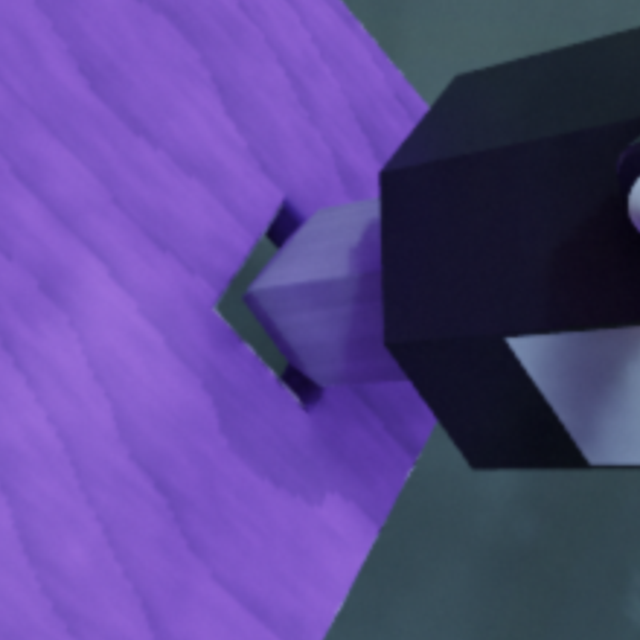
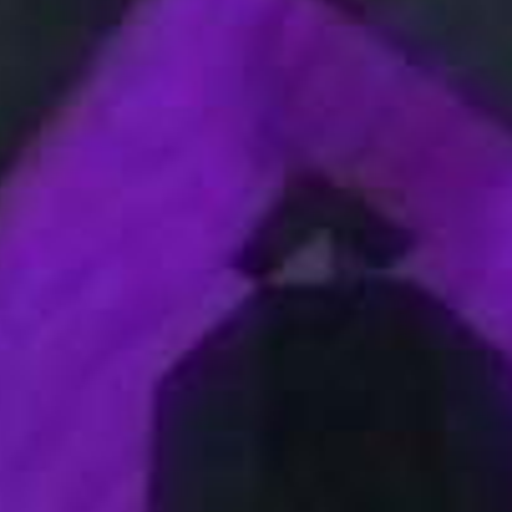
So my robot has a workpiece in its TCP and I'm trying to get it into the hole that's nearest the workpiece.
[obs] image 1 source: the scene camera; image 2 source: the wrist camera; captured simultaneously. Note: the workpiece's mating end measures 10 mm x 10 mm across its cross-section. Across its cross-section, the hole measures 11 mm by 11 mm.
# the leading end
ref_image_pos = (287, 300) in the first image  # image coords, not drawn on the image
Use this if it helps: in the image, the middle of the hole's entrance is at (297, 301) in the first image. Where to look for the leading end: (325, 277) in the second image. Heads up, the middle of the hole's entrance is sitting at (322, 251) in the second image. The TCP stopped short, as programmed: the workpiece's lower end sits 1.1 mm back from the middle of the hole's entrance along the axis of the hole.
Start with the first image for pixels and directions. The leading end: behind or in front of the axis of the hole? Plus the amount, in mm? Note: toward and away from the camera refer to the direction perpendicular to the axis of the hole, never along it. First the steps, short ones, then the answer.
The first image: leading end at (287, 300), hole at (297, 301)
The second image: leading end at (325, 277), hole at (322, 251)
Let g be the gap along the axis, d the offset away from the first image's camera, and s the offset downward in the first image
s ≈ -0.2 mm
In the first image it looks -0.8 mm out along the axis: 0.64 g + 0.77 d = -0.8
In the second image it looks 2.2 mm out along the axis: 0.49 g - 0.86 d - 0.09 s = 2.2
Solving: g = 1.1 mm, d = -1.9 mm
Answer: 1.9 mm in front

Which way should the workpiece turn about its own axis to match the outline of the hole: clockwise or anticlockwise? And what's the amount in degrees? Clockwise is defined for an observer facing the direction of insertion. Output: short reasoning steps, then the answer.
Across its leading end, its midline runs from (259, 262) to (315, 338)
Matched to the hole, that would run from (257, 266) to (317, 334)
So it's rolled about 6° clockwise
Answer: 6 degrees anticlockwise

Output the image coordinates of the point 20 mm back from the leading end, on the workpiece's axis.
(471, 277)

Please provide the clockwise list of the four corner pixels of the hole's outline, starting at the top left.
(287, 200), (372, 296), (307, 405), (216, 307)

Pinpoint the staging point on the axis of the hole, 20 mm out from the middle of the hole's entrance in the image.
(473, 277)

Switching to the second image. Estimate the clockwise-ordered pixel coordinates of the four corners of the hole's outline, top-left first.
(309, 165), (419, 238), (334, 332), (226, 264)

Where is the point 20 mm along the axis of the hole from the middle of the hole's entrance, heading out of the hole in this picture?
(333, 383)

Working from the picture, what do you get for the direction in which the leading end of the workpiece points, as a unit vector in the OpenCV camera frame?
[-0.11, -0.43, 0.90]

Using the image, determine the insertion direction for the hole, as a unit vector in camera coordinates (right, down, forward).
[-0.11, -0.46, 0.88]

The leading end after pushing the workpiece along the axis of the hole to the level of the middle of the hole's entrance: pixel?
(324, 270)

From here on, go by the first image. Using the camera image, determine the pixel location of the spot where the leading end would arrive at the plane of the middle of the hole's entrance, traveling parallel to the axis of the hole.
(279, 302)
